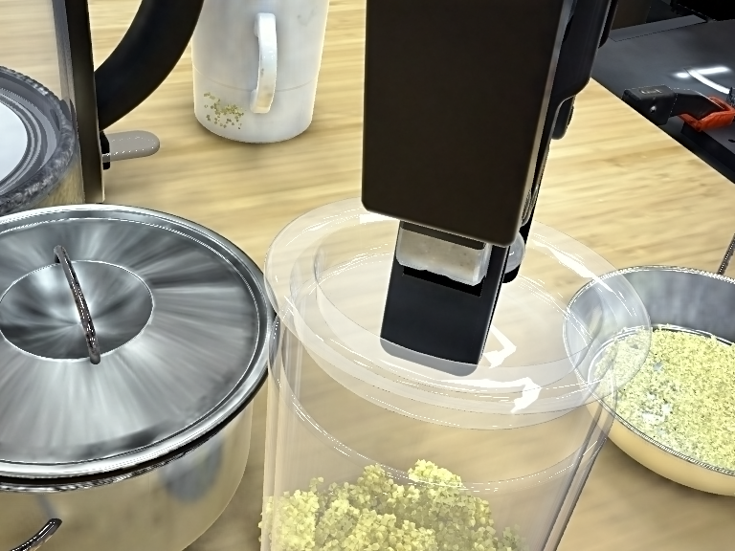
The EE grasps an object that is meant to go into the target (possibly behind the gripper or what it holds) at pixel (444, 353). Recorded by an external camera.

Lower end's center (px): x=447, y=333
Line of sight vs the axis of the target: 49°
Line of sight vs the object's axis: 58°
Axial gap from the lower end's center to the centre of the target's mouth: 6.4 mm
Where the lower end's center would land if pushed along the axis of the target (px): x=442, y=352
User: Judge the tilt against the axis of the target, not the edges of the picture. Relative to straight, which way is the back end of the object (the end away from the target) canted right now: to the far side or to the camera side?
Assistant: Far side
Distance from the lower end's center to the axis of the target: 0.4 mm
